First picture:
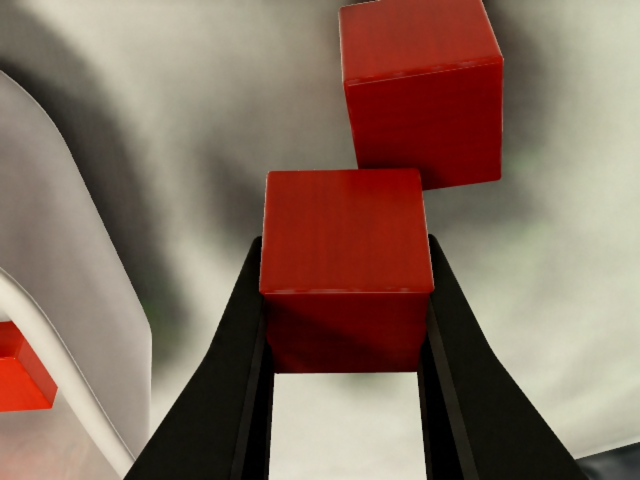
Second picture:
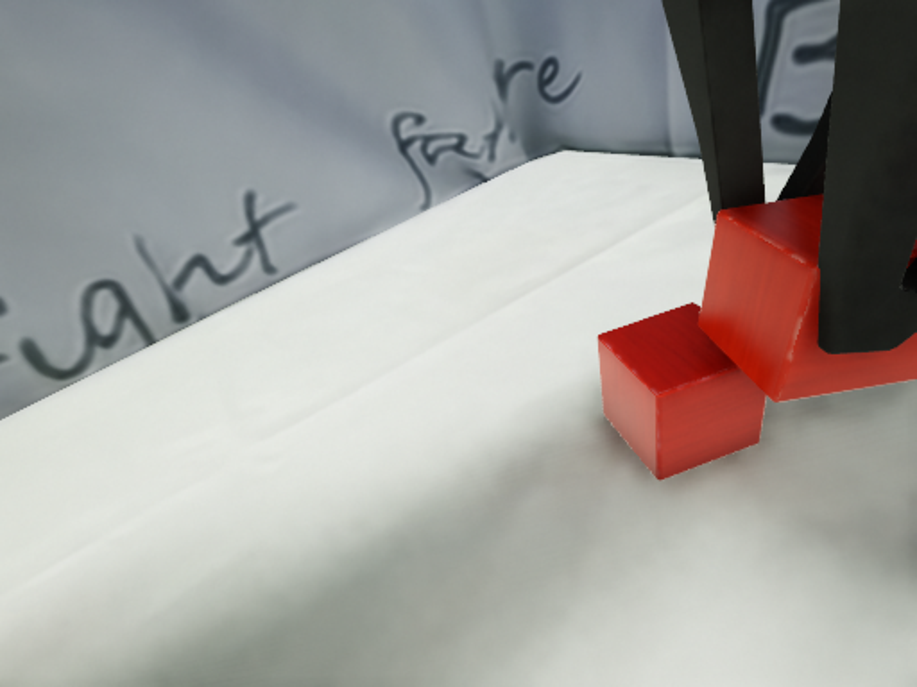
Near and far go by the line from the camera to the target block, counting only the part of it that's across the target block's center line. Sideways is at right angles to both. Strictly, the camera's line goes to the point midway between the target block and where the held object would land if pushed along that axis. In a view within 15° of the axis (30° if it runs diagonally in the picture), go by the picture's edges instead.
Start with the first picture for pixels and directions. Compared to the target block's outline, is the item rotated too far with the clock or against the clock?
with
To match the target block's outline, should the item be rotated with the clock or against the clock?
against
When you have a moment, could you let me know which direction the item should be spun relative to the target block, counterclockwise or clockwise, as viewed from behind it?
Counterclockwise
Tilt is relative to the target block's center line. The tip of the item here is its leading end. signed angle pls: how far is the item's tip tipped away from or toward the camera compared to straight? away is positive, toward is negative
-5.7°
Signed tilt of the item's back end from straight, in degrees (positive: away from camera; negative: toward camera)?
+5.7°
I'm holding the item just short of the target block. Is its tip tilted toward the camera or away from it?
Toward the camera.
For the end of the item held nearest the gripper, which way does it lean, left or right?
left
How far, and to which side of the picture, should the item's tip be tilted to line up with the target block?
1.6° to the left
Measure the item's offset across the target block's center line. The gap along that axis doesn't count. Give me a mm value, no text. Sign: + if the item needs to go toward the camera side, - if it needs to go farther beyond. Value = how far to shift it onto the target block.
17
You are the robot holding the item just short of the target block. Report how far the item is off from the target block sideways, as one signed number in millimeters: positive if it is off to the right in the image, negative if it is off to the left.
-20 mm
